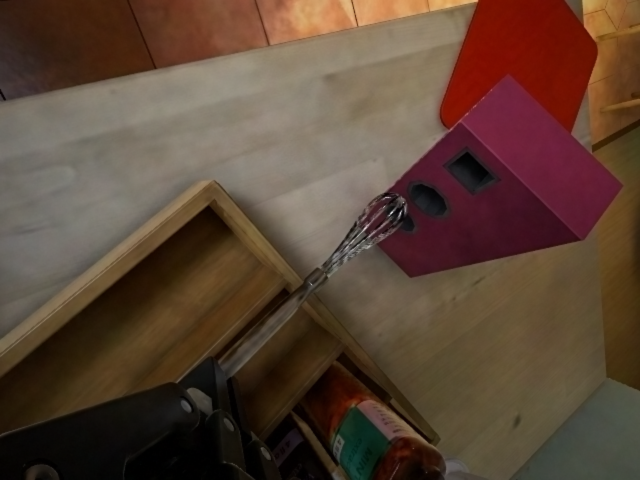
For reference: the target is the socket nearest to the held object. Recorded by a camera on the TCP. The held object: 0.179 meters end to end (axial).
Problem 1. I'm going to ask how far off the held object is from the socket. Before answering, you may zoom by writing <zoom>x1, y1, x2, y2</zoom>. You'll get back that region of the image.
<zoom>280, 110, 470, 300</zoom>
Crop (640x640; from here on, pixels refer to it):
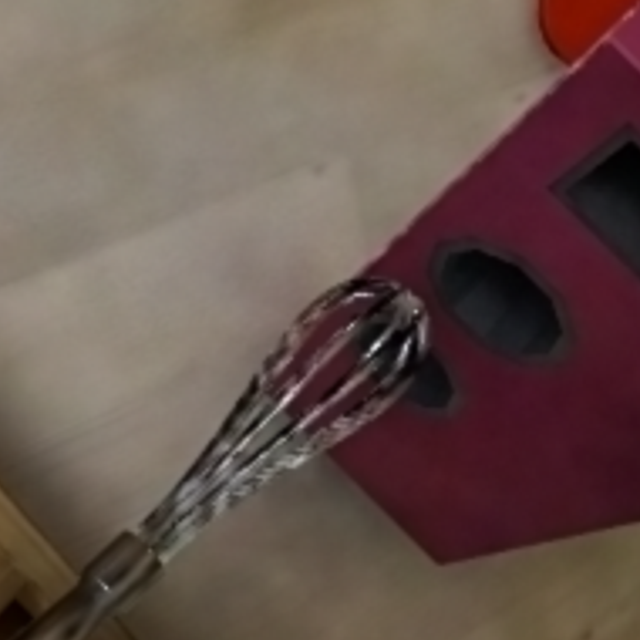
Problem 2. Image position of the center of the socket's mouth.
[498, 304]
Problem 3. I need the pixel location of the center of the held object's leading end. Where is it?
[409, 297]
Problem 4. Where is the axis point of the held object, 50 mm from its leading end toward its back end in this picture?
[172, 526]
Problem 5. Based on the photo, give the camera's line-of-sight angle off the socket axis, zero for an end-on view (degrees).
59°
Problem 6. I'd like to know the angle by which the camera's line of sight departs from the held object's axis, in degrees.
62°
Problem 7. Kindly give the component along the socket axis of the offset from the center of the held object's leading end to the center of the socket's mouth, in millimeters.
11.7 mm
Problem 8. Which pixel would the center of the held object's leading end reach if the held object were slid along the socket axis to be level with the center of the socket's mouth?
[458, 247]
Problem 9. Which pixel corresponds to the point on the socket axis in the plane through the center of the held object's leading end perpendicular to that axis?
[451, 354]
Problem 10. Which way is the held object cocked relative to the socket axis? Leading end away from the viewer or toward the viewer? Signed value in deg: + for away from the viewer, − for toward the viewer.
-1
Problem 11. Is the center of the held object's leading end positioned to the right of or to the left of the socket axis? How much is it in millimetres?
left, 10.3 mm
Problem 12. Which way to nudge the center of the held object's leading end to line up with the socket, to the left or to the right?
right
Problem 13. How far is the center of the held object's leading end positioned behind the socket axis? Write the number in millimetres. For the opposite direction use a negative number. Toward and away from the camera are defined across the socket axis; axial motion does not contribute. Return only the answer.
-4.2
